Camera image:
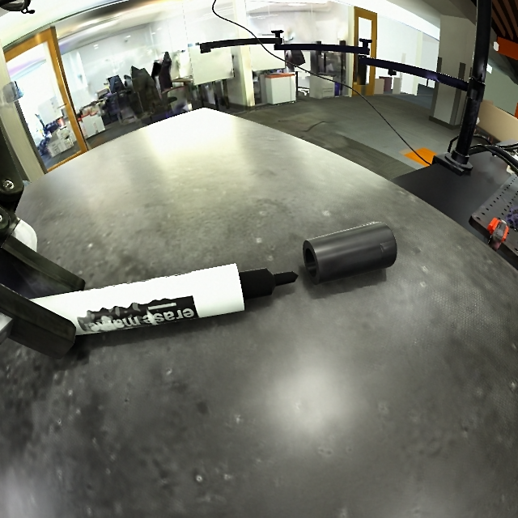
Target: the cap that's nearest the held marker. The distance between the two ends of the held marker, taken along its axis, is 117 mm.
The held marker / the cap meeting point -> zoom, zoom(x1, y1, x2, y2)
zoom(200, 160, 360, 320)
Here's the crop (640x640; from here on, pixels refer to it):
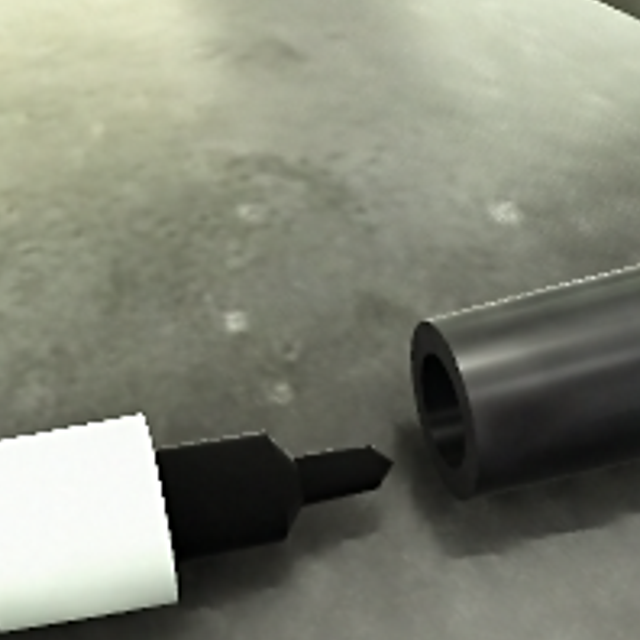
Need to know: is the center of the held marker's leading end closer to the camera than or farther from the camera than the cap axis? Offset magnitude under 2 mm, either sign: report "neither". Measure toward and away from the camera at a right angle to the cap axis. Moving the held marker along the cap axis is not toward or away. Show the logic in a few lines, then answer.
Leading end at [394, 462], cap at [442, 411]
Gap along the axis ≈ 5.0 mm
Pushed straight in, it lands at [447, 449]
Its miss has a component of 4.3 px farther from the camera
Scale that way ≈ 3.22 px/mm
Offset = 4.3 / 3.22 = 1.3 mm
So: neither
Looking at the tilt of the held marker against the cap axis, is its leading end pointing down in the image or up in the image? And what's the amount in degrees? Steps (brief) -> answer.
Leading end at [394, 462]
30 mm back along its center line: [53, 527]
If it were straight, that would be at [58, 542]
The difference has a component of 16.1 px up in the image
At about 11.83 px/mm, that's 16.1 / 11.83 = 1.4 mm
Its back end leans asin(1.4 / 30) = 3° that way, so its leading end points down in the image
So: 3° down
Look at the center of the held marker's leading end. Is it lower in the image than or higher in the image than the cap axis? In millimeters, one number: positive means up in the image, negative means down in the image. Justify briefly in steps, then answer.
Leading end at [394, 462], cap at [442, 411]
Gap along the axis ≈ 5.0 mm
Pushed straight in, it lands at [447, 449]
Its miss has a component of 37.9 px down in the image
Scale that way ≈ 11.37 px/mm
Offset = 37.9 / 11.37 = 3.3 mm
So: -3.3
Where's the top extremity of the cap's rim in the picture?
[427, 352]
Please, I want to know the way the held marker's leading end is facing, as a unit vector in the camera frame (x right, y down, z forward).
[0.97, -0.17, 0.15]
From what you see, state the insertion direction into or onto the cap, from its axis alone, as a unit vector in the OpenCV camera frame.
[0.97, -0.22, 0.10]
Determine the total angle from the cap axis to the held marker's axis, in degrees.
4
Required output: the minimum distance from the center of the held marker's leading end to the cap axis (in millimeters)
3.6
